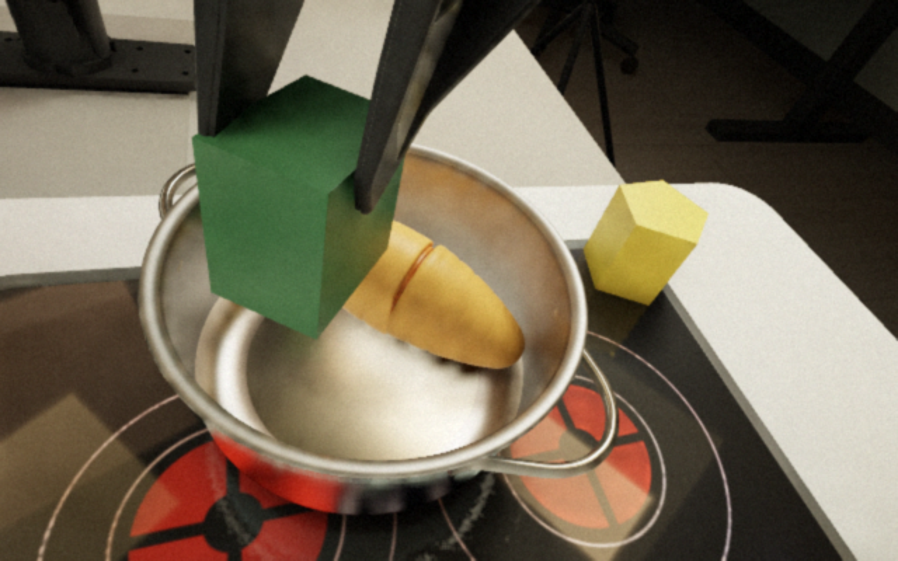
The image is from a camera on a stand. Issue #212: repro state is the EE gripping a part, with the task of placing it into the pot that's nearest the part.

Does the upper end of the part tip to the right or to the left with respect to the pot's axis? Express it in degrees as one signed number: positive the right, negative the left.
1.9

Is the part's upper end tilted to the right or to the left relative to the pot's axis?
Right

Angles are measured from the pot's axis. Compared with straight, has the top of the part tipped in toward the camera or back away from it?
It has tipped 5.1 degrees back away from the camera.

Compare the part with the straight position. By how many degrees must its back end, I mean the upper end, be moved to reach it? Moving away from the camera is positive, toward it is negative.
-5.1°

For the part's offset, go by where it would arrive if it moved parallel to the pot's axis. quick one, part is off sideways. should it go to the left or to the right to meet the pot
to the right

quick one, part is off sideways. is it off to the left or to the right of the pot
to the left

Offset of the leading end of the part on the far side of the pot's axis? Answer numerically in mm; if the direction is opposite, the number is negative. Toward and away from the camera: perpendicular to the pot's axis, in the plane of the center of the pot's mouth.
-13.1

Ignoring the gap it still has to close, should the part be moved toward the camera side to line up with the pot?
No

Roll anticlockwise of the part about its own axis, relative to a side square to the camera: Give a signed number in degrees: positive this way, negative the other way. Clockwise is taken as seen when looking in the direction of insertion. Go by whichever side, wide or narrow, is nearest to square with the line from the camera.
-29.1
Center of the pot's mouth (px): [382, 261]
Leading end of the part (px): [307, 268]
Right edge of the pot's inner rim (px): [573, 277]
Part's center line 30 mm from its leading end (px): [313, 164]
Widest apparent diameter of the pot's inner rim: 428 px
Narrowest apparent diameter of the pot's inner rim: 319 px
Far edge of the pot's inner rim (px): [384, 141]
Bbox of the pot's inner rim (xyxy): [151, 139, 577, 462]
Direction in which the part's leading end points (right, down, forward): [-0.22, 0.71, 0.67]
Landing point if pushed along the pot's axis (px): [307, 292]
